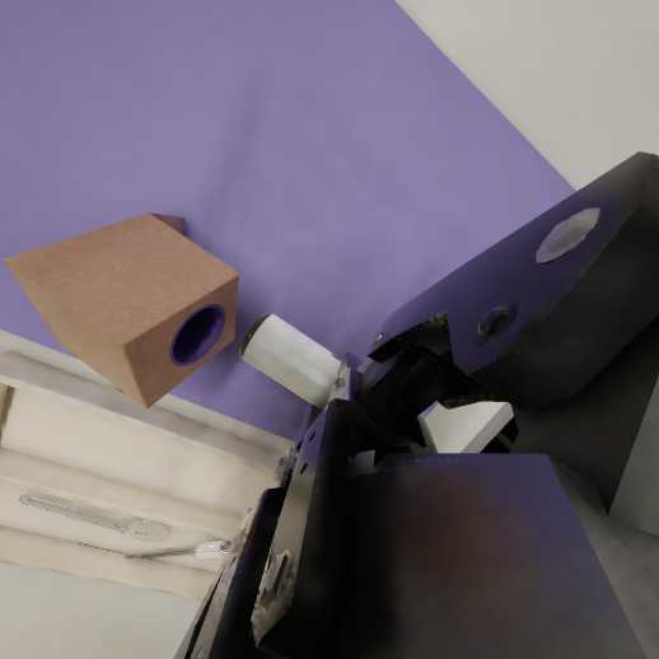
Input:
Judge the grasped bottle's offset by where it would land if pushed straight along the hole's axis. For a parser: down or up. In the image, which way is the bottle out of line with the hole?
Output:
up

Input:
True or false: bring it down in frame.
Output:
True

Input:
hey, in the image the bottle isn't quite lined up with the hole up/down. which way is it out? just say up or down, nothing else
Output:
up

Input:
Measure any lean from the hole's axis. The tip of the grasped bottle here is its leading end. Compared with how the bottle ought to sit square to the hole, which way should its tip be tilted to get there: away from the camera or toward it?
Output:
Away from the camera

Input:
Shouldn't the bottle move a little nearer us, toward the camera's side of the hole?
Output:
Yes

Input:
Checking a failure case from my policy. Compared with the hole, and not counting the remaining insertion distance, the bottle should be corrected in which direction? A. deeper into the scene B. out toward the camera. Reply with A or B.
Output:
B

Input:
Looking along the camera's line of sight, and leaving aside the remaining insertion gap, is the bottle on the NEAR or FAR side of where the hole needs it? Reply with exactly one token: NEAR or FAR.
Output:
FAR
